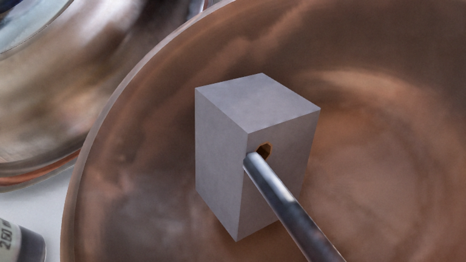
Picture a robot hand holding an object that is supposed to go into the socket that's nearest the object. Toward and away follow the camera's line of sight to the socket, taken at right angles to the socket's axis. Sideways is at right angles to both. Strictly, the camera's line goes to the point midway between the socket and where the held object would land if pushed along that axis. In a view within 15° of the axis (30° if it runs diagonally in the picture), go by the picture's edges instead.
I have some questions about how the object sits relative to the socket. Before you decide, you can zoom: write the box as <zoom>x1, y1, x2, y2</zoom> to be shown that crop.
<zoom>180, 110, 310, 240</zoom>
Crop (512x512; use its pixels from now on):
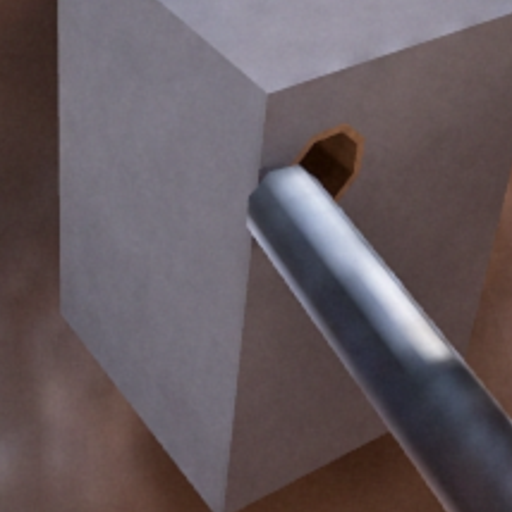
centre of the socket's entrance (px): (323, 172)
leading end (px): (280, 200)
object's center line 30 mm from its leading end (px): (433, 403)
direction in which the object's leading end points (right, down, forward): [-0.34, -0.44, 0.83]
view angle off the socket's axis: 54°
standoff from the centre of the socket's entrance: 1.5 mm
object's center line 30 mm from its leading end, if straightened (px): (500, 407)
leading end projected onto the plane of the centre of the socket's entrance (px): (270, 191)
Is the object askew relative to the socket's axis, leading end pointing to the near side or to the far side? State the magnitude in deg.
far side, 14°
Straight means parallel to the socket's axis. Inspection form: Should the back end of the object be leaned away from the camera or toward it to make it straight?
The back end should be leaned 14° away from the camera.
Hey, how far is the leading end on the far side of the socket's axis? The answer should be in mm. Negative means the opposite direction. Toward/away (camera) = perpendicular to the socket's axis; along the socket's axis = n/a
-4.3
